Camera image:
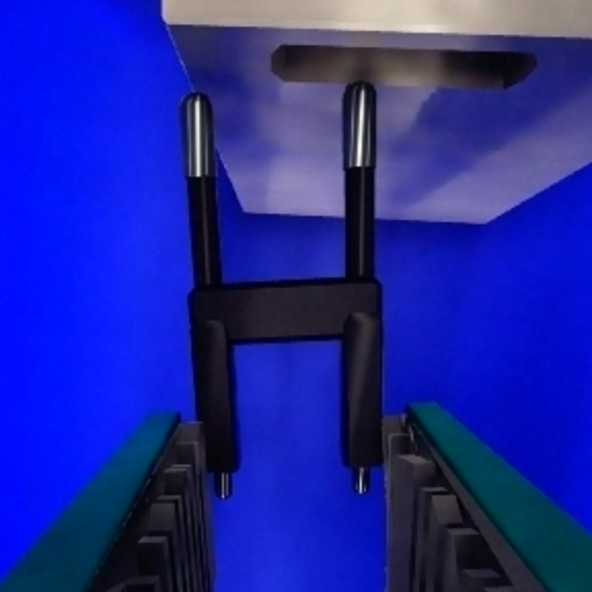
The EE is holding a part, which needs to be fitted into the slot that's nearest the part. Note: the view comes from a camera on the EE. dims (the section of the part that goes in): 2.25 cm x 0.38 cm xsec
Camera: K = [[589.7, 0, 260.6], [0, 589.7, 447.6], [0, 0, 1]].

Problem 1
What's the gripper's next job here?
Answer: Swing the part's tail end 6° left and 5° to the near side, pivoting on its leading end. Shift the part 1.3 cm right and 0.3 cm to the near side. Then slide it straight in.
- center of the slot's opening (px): [399, 68]
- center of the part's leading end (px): [276, 87]
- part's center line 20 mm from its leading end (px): [283, 270]
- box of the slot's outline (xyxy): [269, 44, 537, 89]
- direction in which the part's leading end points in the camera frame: [-0.05, -0.96, -0.27]
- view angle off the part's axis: 75°
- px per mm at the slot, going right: 9.5
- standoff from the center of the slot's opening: 0.1 cm
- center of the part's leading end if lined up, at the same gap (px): [398, 79]
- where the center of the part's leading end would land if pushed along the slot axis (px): [276, 77]
